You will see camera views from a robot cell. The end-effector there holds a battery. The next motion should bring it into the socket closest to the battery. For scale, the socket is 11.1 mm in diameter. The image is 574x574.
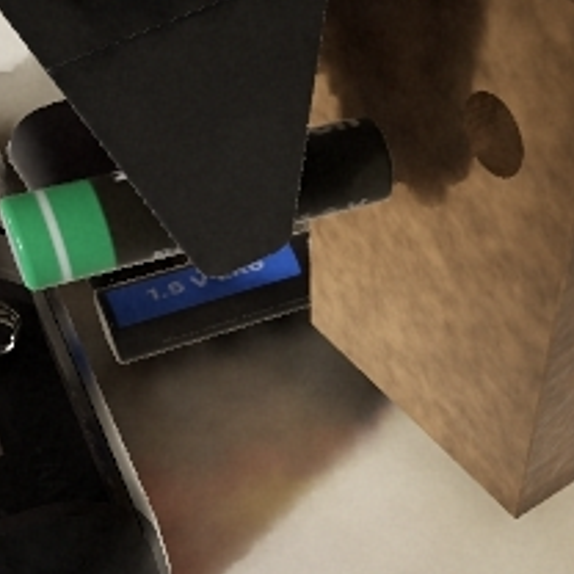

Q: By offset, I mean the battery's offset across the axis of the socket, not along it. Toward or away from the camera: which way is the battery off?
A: Away from the camera

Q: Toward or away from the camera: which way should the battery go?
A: Toward the camera
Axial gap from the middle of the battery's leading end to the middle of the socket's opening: 0.0130 m

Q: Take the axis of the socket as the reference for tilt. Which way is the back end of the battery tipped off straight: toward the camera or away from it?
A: The back end is tipped away from the camera.

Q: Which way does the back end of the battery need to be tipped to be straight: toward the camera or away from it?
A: The back end needs to be tipped toward the camera.
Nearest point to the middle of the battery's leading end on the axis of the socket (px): [412, 171]
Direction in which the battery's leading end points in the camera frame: [0.88, -0.32, 0.36]
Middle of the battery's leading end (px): [386, 155]
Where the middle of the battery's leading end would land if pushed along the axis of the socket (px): [467, 120]

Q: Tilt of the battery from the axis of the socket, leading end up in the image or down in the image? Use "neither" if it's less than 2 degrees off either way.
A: Down

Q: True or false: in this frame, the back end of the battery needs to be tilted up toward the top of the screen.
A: False
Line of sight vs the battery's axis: 71 degrees
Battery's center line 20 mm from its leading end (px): [227, 193]
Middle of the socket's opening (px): [493, 135]

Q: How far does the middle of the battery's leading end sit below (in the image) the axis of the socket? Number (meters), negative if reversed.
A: -0.0029
